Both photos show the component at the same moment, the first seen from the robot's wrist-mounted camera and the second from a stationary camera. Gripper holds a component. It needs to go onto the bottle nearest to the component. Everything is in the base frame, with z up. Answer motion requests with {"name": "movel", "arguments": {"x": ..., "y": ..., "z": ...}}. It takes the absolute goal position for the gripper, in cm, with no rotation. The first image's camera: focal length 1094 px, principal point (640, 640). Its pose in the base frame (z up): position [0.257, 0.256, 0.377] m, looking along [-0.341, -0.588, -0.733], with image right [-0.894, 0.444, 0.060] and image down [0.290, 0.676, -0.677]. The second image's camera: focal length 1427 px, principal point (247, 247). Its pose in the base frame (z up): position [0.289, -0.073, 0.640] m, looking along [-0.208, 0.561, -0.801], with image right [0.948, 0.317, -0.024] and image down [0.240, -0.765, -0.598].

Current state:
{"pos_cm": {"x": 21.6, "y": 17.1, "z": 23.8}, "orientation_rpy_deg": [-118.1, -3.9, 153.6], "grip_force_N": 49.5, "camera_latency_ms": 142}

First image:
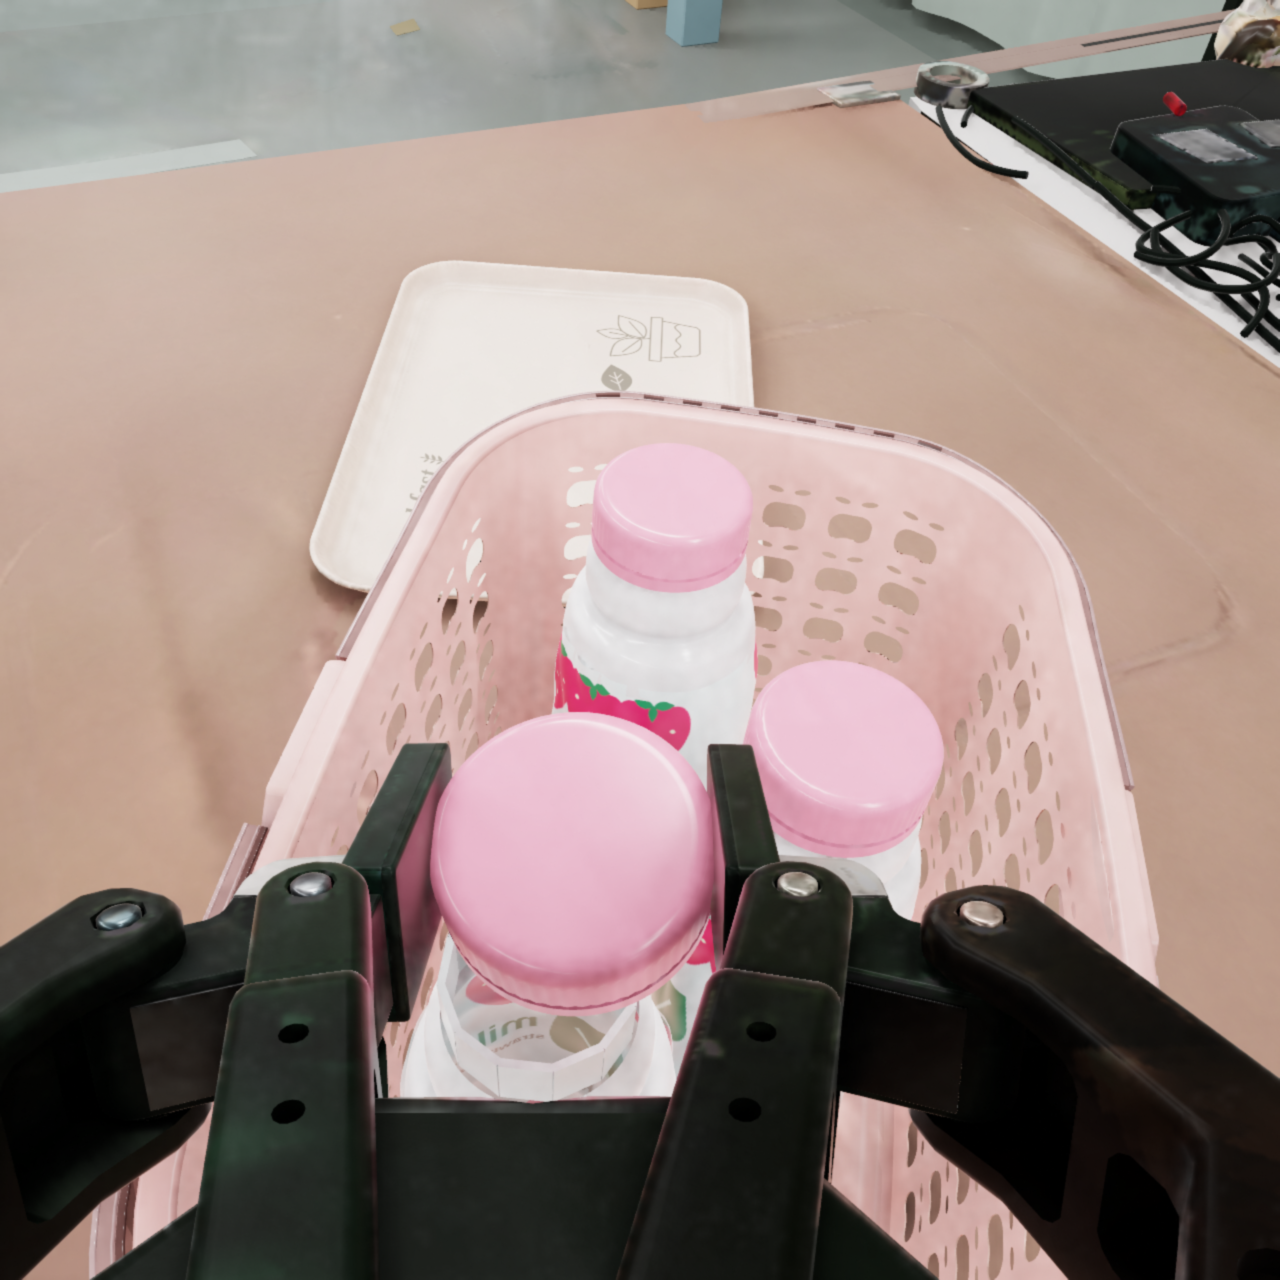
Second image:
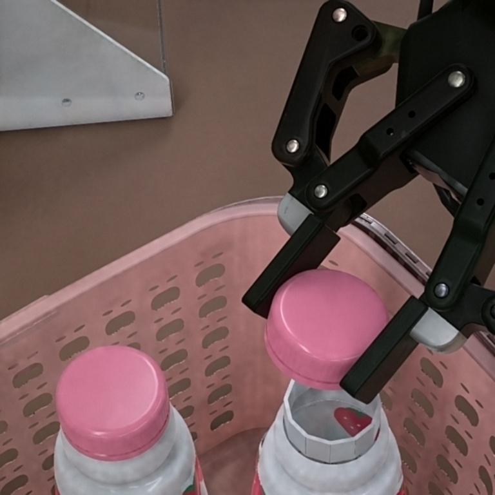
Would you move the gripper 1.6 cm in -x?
{"name": "movel", "arguments": {"x": 20.0, "y": 17.1, "z": 23.8}}
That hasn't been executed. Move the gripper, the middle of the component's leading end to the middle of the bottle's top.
{"name": "movel", "arguments": {"x": 22.1, "y": 16.8, "z": 20.6}}
